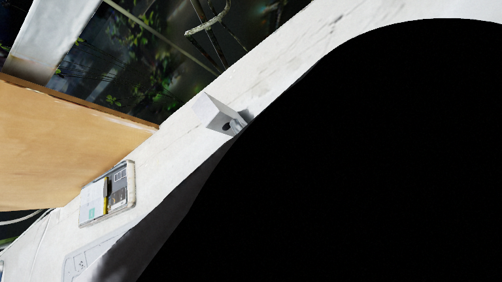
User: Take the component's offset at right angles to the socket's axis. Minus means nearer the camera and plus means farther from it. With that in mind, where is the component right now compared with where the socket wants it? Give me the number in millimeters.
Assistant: -7.7 mm
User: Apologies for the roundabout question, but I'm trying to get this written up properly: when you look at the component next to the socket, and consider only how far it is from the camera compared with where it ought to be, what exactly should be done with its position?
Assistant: Move it farther from the camera
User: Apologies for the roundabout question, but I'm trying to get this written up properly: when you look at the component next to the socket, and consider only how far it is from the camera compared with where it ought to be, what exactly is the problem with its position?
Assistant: It's too close to the camera
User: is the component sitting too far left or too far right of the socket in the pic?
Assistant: too far right
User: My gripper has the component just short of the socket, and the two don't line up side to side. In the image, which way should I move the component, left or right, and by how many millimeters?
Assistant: Left, 7.5 mm
